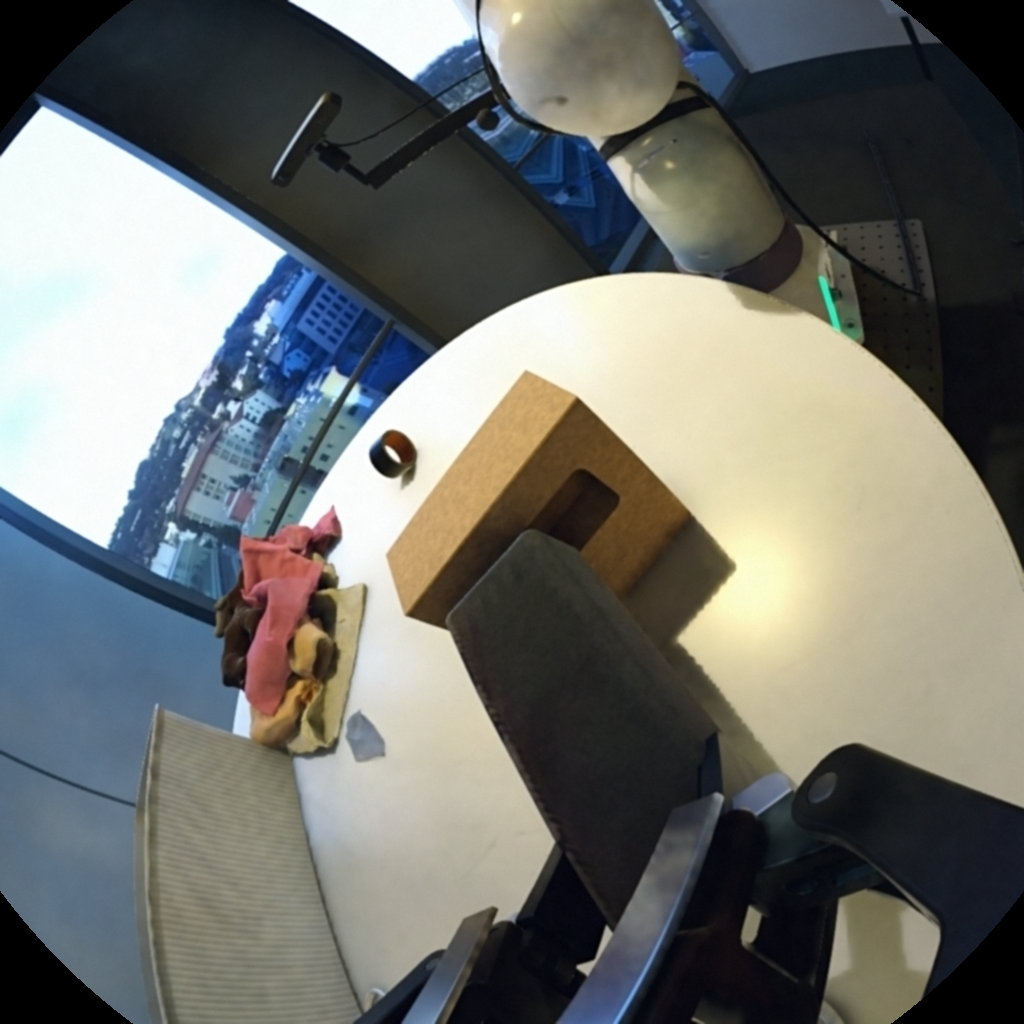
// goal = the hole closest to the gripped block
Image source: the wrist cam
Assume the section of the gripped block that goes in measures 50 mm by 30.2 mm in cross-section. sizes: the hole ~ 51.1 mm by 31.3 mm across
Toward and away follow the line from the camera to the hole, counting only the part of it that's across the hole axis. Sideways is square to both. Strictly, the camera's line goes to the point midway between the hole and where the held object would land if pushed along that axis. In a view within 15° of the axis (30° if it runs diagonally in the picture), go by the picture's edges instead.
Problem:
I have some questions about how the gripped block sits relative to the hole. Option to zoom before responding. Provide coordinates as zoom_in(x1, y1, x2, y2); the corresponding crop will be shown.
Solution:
zoom_in(280, 380, 770, 870)
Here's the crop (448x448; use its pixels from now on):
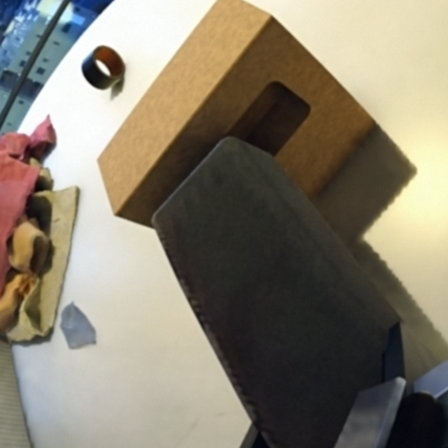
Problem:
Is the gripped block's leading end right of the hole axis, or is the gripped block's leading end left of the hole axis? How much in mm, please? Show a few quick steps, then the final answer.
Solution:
Leading end at (208, 184), hole at (257, 138)
Gap along the axis ≈ 10.2 mm
Pushed straight in, it lands at (198, 170)
Its miss has a component of 65.7 px left
Scale that way ≈ 2.37 px/mm
Offset = 65.7 / 2.37 = 27.7 mm
Answer: left, 27.7 mm
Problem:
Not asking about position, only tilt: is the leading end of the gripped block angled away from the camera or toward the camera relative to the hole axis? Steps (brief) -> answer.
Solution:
If it were straight, the gripped block would be seen about 46° from end-on
It's seen about 53° from end-on
Its rear end leans 53 - 46 = 7° away from the camera, so its leading end points toward the camera
Answer: toward
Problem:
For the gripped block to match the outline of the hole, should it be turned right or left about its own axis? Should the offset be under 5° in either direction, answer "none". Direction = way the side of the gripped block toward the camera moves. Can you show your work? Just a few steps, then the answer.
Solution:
Across its leading end, its midline runs from (173, 222) to (246, 142)
Matched to the hole, that would run from (172, 222) to (247, 143)
So it's rolled about 2° left
Answer: none
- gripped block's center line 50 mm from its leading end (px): (270, 286)
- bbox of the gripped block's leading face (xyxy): [148, 130, 266, 227]
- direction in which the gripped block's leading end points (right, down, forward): [-0.42, -0.58, 0.70]
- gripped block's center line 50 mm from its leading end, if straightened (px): (269, 277)
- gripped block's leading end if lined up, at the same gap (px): (269, 151)
